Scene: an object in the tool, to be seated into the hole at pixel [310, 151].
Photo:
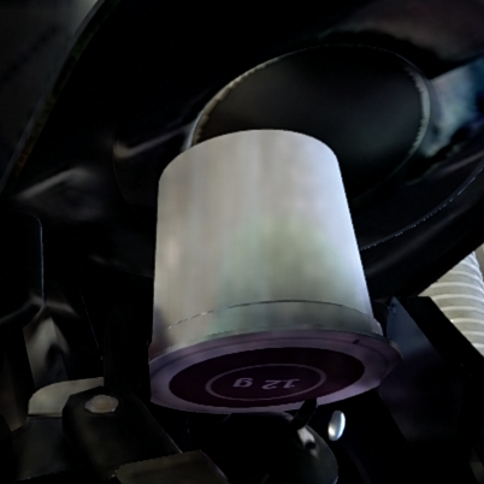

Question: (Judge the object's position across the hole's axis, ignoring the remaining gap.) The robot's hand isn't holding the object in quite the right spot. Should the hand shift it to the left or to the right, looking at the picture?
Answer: It should shift it to the right.

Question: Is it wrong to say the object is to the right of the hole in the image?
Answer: Yes

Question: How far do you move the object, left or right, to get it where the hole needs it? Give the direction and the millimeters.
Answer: 13.9 mm right

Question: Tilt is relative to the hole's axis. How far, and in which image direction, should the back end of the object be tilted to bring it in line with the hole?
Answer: 5° to the right

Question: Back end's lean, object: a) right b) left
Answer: b

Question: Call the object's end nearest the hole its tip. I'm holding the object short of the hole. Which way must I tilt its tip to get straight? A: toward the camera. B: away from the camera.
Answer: B

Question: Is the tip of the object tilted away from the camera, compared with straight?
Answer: No

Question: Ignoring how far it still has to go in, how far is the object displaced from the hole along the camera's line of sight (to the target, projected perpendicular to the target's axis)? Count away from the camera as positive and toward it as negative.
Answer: -6.0 mm
